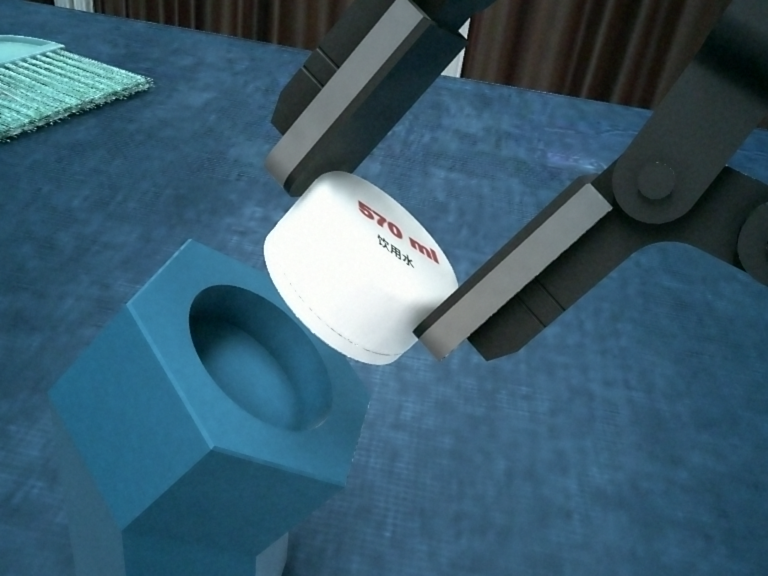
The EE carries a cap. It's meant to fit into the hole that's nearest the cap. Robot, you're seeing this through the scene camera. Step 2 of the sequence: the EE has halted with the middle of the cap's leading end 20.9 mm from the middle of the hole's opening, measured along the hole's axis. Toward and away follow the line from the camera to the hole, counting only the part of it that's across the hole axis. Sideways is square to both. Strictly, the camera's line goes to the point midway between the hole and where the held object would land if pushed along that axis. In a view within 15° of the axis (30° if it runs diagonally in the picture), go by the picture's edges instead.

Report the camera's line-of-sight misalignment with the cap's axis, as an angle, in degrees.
64
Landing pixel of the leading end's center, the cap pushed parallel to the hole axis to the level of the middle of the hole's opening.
(264,361)
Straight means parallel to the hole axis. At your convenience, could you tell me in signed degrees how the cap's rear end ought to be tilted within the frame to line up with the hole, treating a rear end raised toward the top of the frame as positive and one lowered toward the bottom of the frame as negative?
-2°
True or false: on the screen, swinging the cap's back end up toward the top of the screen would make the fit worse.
True
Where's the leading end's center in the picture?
(333,295)
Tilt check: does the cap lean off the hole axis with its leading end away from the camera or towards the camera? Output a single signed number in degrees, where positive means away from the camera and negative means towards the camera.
-1
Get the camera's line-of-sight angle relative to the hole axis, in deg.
56
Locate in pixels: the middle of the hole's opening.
(264,354)
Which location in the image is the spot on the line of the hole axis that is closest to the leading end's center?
(333,289)
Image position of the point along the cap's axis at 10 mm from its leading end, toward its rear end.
(369,260)
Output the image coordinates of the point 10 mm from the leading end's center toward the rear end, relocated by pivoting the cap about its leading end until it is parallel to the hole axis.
(370,261)
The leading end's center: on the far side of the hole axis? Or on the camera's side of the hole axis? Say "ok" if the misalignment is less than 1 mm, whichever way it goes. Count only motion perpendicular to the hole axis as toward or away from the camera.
camera's side
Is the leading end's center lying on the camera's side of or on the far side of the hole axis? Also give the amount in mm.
1.7 mm to the camera's side
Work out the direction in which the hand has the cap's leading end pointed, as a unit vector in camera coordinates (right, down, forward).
[-0.66, 0.64, 0.40]
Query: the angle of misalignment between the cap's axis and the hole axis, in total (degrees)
2
